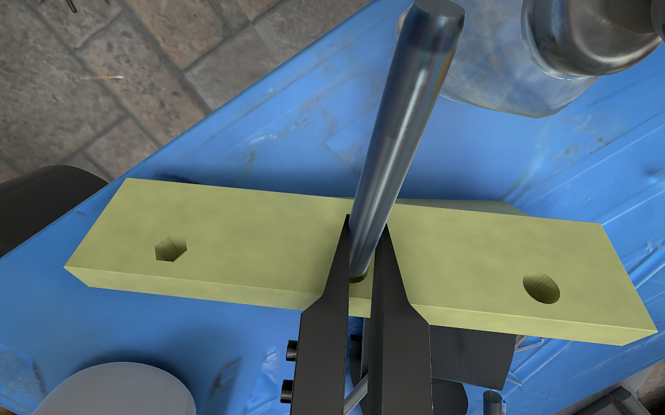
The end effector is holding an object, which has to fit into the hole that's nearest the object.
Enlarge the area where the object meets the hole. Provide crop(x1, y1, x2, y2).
crop(270, 190, 410, 330)
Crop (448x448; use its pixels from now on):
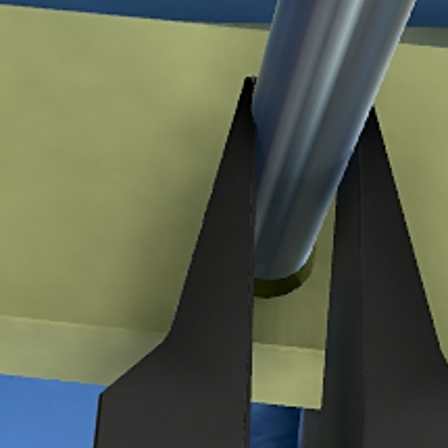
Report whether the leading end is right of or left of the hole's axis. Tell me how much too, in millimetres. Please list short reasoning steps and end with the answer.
Leading end at (265, 235), hole at (261, 247)
Gap along the axis ≈ 3.8 mm
Pushed straight in, it lands at (262, 250)
Its miss has a component of 1.4 px right
Scale that way ≈ 8.06 px/mm
Offset = 1.4 / 8.06 = 0.2 mm
=> 0.2 mm right
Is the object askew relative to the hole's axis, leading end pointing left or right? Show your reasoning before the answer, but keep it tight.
Leading end at (265, 235)
30 mm back along its center line: (314, 90)
If it were straight, that would be at (289, 88)
The difference has a component of 25.2 px right
At about 10.2 px/mm, that's 25.2 / 10.2 = 2.5 mm
Its tail end leans asin(2.5 / 30) = 5° that way, so its leading end points left
=> left
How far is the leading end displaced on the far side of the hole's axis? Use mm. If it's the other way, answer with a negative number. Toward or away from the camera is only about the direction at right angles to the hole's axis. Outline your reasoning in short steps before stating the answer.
Leading end at (265, 235), hole at (261, 247)
Gap along the axis ≈ 3.8 mm
Pushed straight in, it lands at (262, 250)
Its miss has a component of 3.5 px toward the camera
Scale that way ≈ 7.14 px/mm
Offset = 3.5 / 7.14 = 0.5 mm
=> -0.5
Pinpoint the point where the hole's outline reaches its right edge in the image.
(317, 256)
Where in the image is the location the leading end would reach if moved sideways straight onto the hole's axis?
(264, 232)
